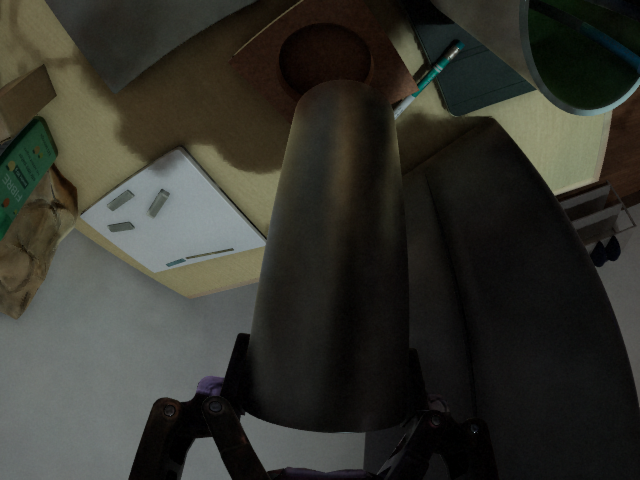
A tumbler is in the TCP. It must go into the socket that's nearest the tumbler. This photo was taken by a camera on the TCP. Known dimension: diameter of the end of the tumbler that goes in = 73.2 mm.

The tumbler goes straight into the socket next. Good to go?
Not yet. Swing the tumbler's tail end 4° right and 13° toward the camera, pivoting on its leading end. Shift the tumbler 14.1 mm left and 28.6 mm toward the camera. Then guide it straight in.
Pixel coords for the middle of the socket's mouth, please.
x=324, y=68
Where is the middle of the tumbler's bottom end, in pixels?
x=344, y=117
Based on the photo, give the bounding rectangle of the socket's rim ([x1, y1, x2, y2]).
[275, 22, 373, 109]
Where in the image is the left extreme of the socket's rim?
x=275, y=71
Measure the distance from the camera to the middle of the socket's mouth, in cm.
23.3 cm
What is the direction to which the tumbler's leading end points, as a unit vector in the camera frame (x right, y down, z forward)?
[0.09, -0.92, 0.39]
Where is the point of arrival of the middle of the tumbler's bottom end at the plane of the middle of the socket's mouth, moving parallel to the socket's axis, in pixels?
x=343, y=100
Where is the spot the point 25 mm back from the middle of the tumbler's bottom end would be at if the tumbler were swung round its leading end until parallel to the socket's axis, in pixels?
x=345, y=136
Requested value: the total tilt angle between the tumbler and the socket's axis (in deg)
13
